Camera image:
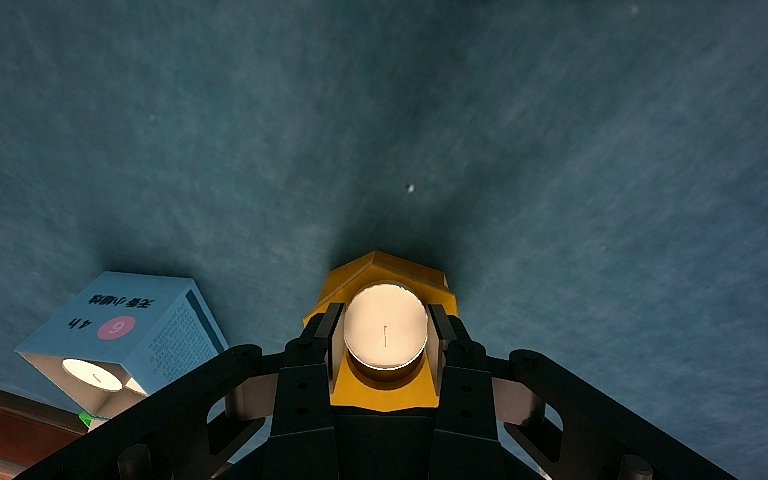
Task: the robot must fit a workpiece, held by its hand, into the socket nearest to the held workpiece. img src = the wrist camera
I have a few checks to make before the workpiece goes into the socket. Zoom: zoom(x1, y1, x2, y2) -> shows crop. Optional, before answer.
zoom(260, 170, 530, 440)
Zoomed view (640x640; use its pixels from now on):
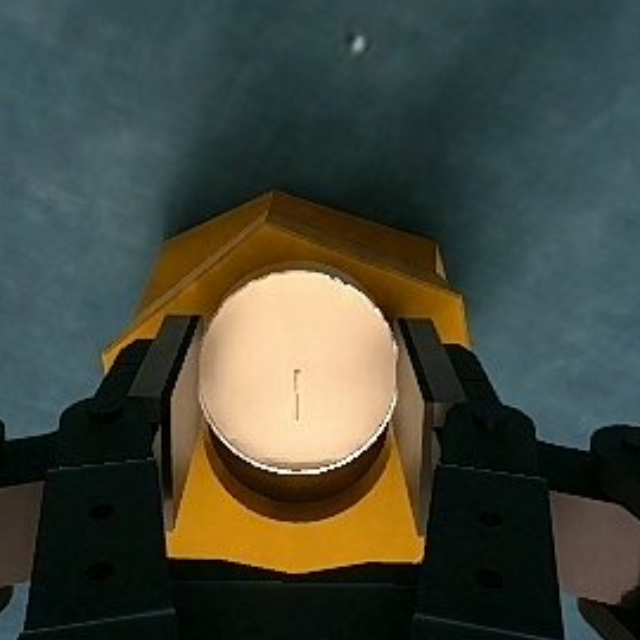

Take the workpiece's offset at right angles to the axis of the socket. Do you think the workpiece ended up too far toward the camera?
Yes

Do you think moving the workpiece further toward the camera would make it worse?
Yes

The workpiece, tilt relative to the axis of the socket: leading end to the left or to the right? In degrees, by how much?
0 degrees

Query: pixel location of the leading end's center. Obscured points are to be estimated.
(297, 352)

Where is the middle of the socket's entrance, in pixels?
(298, 428)

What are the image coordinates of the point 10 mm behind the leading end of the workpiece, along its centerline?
(297, 365)

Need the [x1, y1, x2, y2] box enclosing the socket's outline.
[202, 332, 394, 523]

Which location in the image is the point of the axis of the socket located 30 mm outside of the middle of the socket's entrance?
(298, 490)

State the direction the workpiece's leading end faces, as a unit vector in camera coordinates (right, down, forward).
[0.01, -0.02, 1.00]

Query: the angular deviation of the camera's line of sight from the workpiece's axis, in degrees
14

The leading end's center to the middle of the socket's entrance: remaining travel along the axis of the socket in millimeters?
5 mm

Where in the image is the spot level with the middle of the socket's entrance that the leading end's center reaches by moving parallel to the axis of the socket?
(297, 346)

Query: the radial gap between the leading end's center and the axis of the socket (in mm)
17
